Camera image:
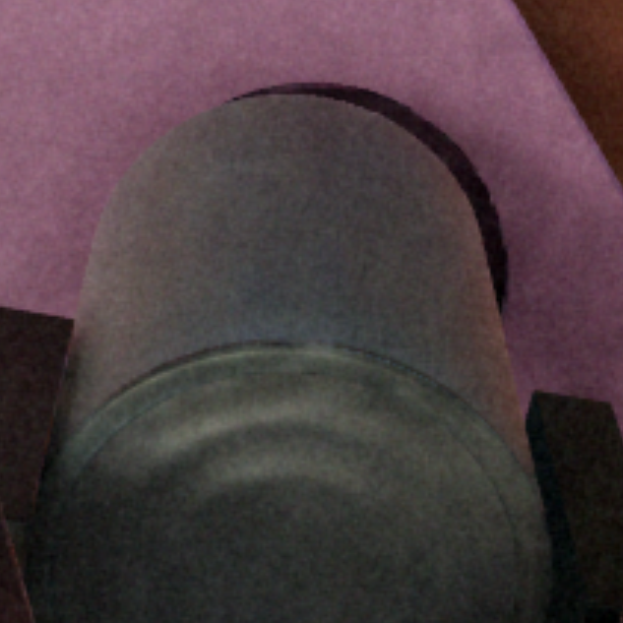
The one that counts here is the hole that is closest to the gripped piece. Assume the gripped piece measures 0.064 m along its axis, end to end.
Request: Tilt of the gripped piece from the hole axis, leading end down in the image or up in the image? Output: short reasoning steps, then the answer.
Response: Leading end at [287, 280]
50 mm back along its center line: [285, 506]
If it were straight, that would be at [243, 309]
The difference has a component of 200.3 px down in the image
At about 11.68 px/mm, that's 200.3 / 11.68 = 17.1 mm
Its rear end leans asin(17.1 / 50) = 20° that way, so its leading end points up in the image
Final answer: up
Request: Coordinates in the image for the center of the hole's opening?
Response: [310, 278]
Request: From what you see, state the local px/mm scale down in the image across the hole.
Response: 9.0
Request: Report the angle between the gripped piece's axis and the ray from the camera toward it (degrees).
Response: 23
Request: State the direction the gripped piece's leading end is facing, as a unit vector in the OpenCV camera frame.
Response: [0.05, -0.38, 0.92]
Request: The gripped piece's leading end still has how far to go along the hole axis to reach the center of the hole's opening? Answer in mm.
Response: Can't tell exactly when looking along the axis: roughly 0 to 16 mm. A look from the side would settle it.
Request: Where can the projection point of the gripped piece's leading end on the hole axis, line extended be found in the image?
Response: [305, 282]
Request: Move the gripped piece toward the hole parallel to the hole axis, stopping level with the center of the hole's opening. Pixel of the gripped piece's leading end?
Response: [292, 277]
